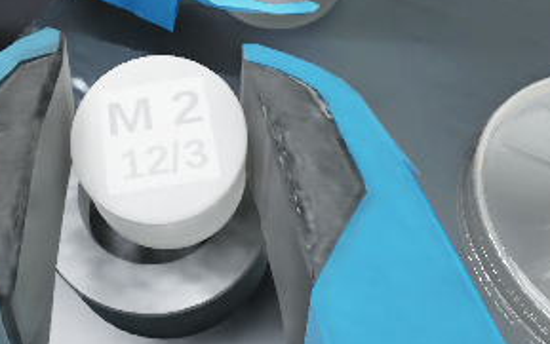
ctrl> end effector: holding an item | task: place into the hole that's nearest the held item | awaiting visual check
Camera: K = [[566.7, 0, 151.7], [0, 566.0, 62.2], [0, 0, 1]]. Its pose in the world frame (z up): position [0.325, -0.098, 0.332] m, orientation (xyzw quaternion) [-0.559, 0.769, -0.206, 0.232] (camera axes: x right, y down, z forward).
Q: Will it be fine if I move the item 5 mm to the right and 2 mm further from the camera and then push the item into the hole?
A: Not yet. That move goes the wrong way. Swing the item's rear end 9 deg further from the camera, pivoting on its lower end. Shift the item 5 mm to the left and 2 mm further from the camera. Then guide it straight in.
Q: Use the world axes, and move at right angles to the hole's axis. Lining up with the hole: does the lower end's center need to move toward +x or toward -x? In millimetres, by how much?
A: 2 mm +x
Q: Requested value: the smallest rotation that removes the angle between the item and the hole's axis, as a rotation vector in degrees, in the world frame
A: [1, 9, 0]
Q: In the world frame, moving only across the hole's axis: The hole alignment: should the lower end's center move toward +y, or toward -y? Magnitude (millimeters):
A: 5 mm +y
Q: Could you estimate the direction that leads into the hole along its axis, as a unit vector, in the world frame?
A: [0.00, 0.00, -1.00]
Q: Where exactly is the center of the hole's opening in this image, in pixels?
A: (153, 186)
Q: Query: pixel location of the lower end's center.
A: (166, 167)
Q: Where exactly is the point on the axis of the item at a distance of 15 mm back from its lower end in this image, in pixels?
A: (161, 149)
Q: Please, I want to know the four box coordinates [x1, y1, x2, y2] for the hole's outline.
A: [77, 119, 230, 264]
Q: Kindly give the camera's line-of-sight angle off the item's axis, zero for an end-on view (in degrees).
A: 17
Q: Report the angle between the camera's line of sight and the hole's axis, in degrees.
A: 24
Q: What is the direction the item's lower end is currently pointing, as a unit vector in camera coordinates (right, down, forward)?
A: [0.10, 0.45, 0.89]
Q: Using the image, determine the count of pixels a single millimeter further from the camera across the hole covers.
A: 3.3
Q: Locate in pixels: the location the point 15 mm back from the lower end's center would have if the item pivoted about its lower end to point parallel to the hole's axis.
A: (160, 140)
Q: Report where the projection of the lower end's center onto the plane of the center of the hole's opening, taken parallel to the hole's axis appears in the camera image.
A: (171, 187)
